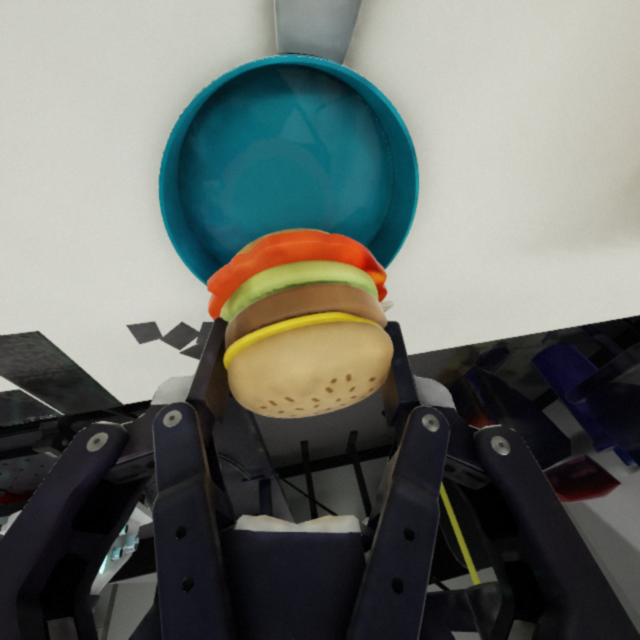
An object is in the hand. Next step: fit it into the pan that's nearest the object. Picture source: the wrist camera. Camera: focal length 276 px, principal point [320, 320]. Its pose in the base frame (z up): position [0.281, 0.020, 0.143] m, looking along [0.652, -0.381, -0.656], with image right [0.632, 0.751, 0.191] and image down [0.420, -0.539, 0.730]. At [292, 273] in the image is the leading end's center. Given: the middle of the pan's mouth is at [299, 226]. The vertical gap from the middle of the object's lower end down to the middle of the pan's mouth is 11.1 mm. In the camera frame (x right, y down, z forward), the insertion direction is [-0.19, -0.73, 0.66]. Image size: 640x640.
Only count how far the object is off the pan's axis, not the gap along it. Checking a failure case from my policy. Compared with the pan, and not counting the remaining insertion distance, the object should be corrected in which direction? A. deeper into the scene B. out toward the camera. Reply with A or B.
B

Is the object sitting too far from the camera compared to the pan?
Yes

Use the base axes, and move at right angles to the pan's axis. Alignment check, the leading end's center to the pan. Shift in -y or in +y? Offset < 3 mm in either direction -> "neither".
+y

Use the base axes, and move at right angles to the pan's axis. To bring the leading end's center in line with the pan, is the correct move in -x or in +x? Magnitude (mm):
-x, 9.7 mm
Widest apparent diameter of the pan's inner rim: 253 px
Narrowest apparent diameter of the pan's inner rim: 245 px

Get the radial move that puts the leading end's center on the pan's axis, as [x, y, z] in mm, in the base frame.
[-9.7, 16.0, 0.0]

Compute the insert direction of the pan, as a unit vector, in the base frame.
[0.00, 0.00, -1.00]
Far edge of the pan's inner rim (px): [316, 307]
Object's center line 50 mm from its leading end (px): [312, 372]
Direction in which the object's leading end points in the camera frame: [-0.20, -0.87, 0.45]

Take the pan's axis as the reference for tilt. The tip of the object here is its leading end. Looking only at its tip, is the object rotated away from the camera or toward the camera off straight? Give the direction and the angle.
Toward the camera, 14°

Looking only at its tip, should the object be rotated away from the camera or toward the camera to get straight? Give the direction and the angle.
Away from the camera, 14°
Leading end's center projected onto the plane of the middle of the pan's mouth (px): [289, 259]

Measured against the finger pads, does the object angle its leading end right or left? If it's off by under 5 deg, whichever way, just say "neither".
Left
